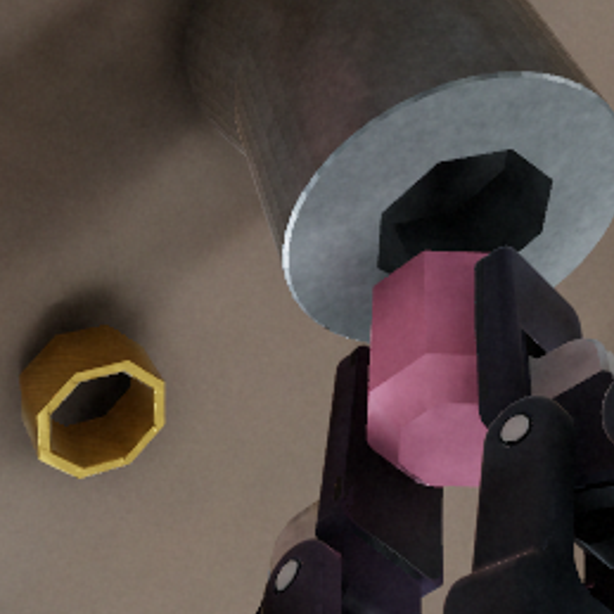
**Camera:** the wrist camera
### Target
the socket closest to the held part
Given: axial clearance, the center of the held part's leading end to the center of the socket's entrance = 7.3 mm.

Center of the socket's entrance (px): (465, 223)
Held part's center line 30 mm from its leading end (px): (459, 446)
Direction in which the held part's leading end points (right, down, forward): [-0.05, -0.51, 0.86]
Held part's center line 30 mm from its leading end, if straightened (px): (518, 457)
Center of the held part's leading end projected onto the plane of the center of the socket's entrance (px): (437, 283)

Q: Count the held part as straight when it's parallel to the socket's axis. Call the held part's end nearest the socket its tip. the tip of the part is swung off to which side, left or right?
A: right

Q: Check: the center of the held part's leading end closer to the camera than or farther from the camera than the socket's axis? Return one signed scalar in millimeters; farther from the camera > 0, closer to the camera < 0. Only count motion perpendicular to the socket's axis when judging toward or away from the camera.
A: +11.6

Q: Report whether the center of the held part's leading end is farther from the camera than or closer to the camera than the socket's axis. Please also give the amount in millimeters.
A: Farther, 11.6 mm

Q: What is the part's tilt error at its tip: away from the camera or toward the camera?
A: The tip is off by 16° away from the camera.

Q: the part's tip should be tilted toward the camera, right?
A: yes
